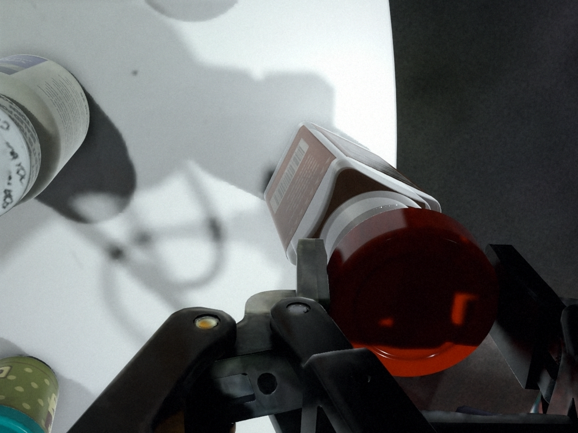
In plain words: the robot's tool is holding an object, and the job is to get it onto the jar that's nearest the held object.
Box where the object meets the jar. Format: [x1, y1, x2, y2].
[240, 110, 550, 420]
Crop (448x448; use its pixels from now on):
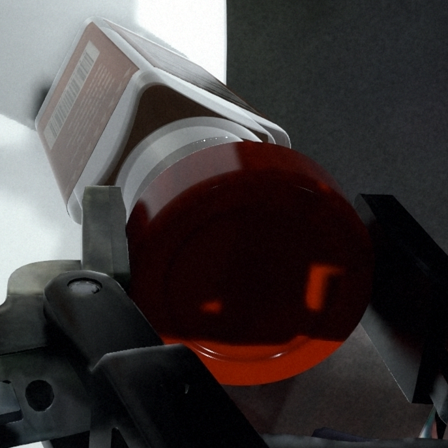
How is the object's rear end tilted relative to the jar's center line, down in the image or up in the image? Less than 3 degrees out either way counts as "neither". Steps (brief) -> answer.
Leading end at (237,248)
10 mm back along its center line: (248,275)
If it were straight, that would be at (255,271)
The difference has a component of 3.3 px down in the image
At about 5.05 px/mm, that's 3.3 / 5.05 = 0.7 mm
Its rear end leans asin(0.7 / 10) = 4° that way, so its leading end points up in the image
Answer: down
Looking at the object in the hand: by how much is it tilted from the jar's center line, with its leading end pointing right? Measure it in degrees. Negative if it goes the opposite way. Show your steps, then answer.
Leading end at (237,248)
10 mm back along its center line: (248,275)
If it were straight, that would be at (255,271)
The difference has a component of 7.5 px left
At about 5.35 px/mm, that's 7.5 / 5.35 = 1.4 mm
Its rear end leans asin(1.4 / 10) = 8° that way, so its leading end points right
Answer: 8
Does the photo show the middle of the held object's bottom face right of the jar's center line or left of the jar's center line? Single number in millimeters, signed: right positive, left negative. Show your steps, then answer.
Leading end at (237,248), jar at (216,224)
Gap along the axis ≈ 15.7 mm
Pushed straight on, it lands at (213,217)
Its miss has a component of 3.6 px left
Scale that way ≈ 4.66 px/mm
Offset = 3.6 / 4.66 = 0.8 mm
Answer: -0.8
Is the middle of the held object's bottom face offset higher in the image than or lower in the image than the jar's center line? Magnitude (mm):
higher, 1.7 mm
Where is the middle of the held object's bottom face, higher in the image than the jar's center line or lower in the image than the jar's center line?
higher
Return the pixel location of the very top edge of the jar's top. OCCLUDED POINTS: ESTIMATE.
(221,136)
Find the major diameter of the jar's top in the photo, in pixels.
184 px
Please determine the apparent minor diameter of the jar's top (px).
162 px
